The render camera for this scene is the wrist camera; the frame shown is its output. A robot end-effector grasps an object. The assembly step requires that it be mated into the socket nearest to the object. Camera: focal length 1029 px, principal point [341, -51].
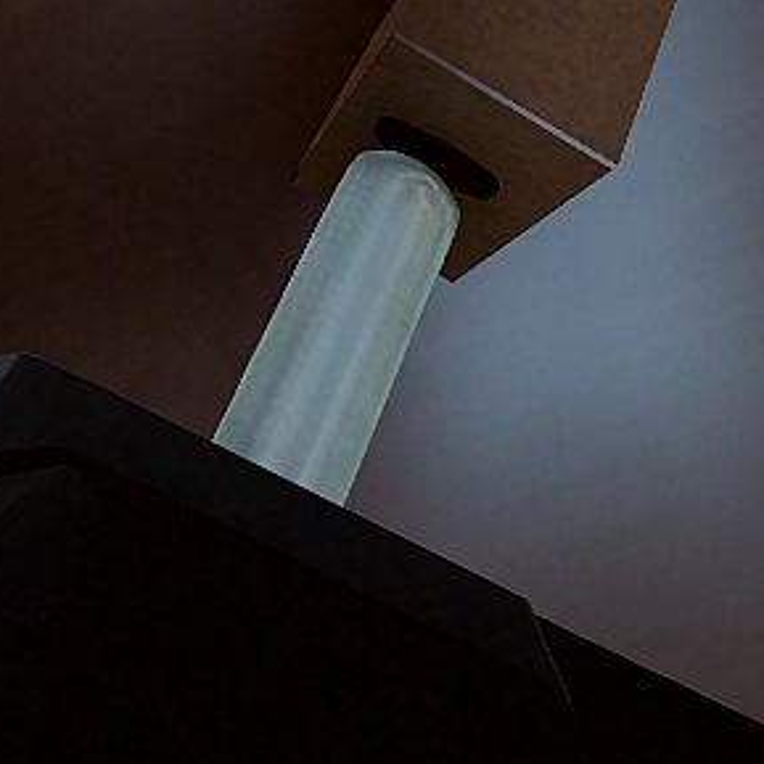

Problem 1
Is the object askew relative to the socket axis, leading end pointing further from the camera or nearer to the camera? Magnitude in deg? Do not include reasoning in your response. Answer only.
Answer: further, 22.8°
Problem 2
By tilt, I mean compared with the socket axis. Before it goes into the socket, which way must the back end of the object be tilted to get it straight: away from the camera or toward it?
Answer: The back end must be tilted 22.8° away from the camera.
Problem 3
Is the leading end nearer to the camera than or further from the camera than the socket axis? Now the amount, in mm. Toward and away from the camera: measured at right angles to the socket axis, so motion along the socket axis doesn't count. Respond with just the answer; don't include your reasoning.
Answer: 0 mm
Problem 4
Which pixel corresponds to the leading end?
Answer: [415, 169]
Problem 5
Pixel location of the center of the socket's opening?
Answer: [435, 158]
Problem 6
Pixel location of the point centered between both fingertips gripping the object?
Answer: [247, 559]
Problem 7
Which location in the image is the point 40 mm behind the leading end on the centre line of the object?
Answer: [318, 377]
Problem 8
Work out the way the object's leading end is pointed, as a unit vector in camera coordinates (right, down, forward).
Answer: [0.34, -0.41, 0.85]
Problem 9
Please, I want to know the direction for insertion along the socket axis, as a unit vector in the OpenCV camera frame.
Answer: [0.44, -0.68, 0.58]
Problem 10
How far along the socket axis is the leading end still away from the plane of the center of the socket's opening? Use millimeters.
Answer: 3 mm
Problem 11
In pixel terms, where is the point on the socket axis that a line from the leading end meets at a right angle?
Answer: [427, 176]
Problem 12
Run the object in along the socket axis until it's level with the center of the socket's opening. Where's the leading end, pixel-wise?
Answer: [423, 152]
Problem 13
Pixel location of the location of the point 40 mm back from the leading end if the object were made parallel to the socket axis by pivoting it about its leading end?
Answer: [286, 430]
